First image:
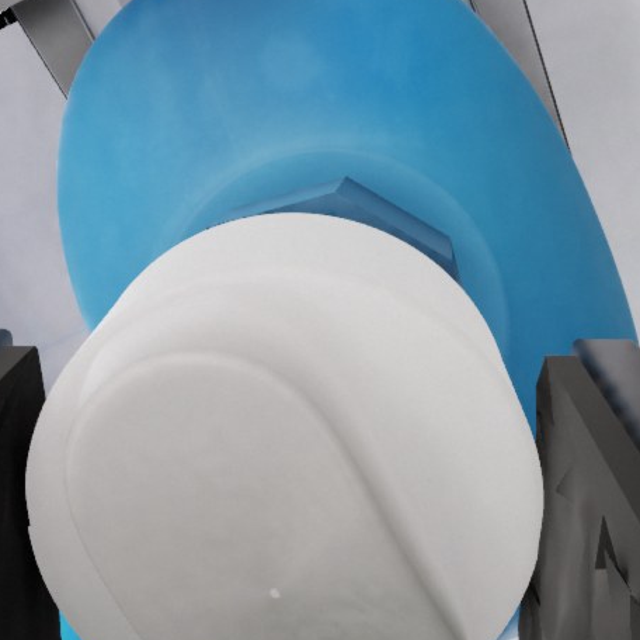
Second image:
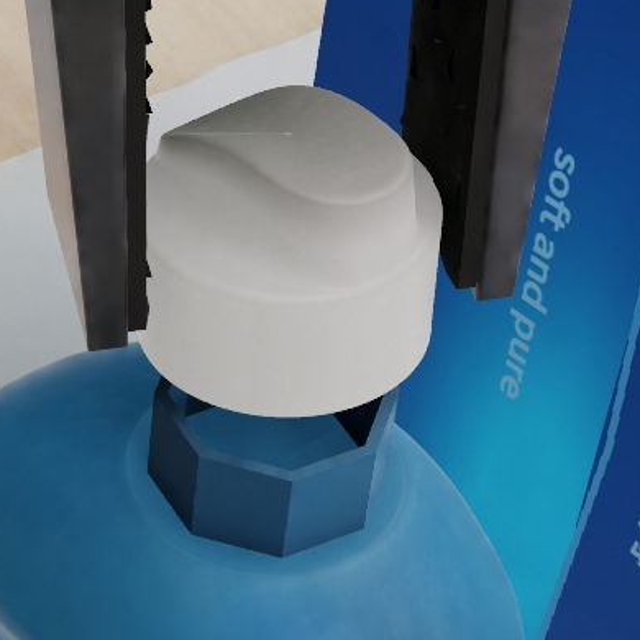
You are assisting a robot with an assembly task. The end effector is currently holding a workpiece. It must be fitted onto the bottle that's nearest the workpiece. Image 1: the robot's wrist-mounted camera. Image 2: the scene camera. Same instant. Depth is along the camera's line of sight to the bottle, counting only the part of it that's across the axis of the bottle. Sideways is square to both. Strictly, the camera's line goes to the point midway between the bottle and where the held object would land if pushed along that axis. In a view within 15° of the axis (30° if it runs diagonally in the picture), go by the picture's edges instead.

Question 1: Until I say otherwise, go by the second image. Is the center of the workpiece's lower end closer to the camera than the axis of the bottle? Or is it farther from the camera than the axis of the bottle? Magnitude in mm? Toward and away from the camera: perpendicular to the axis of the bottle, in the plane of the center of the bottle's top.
farther, 2.8 mm
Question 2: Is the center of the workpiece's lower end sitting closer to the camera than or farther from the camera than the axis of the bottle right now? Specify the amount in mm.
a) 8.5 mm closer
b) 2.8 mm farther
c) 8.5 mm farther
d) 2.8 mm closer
b
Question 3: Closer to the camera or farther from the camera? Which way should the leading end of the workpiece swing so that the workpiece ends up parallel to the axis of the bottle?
farther
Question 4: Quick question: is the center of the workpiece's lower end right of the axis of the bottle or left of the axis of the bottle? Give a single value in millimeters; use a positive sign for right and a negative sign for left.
-0.3
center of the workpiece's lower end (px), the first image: x=297, y=426
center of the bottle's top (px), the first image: x=315, y=364
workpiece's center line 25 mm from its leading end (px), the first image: x=273, y=598
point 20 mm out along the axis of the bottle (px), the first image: x=285, y=441
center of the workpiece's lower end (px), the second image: x=284, y=320
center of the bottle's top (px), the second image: x=277, y=390
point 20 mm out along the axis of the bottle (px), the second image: x=295, y=253
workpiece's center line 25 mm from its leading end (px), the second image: x=288, y=128
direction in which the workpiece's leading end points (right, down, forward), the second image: [-0.06, 0.74, 0.67]
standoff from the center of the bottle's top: 7.8 mm
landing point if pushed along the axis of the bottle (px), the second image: x=277, y=372
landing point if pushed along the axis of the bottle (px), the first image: x=307, y=397
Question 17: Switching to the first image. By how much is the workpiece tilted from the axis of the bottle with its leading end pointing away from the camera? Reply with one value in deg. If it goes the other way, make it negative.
-4
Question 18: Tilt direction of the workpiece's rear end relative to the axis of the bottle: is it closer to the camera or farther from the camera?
farther
